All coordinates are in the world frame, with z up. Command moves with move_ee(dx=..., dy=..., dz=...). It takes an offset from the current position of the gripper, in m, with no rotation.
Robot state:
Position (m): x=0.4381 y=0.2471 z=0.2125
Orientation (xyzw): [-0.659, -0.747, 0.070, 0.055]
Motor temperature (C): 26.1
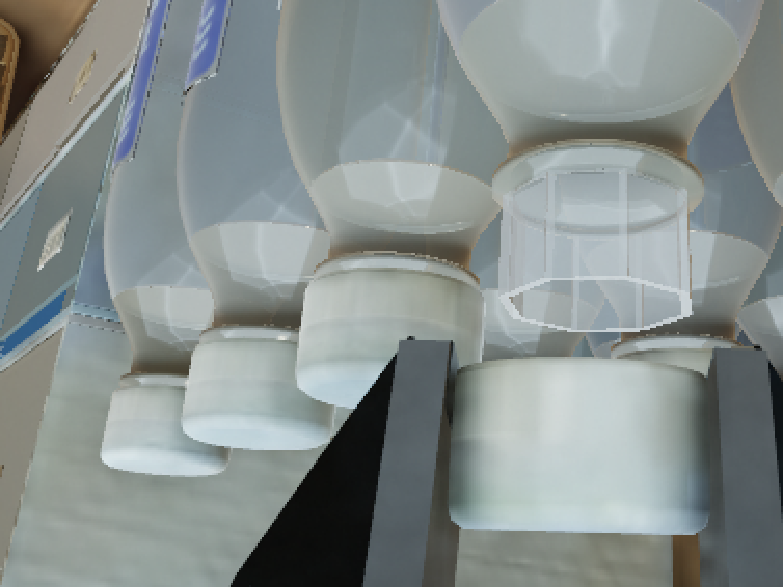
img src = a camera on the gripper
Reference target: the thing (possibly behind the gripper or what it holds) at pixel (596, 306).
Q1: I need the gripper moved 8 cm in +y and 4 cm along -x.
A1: move_ee(dx=-0.0400, dy=0.0800, dz=0.0000)
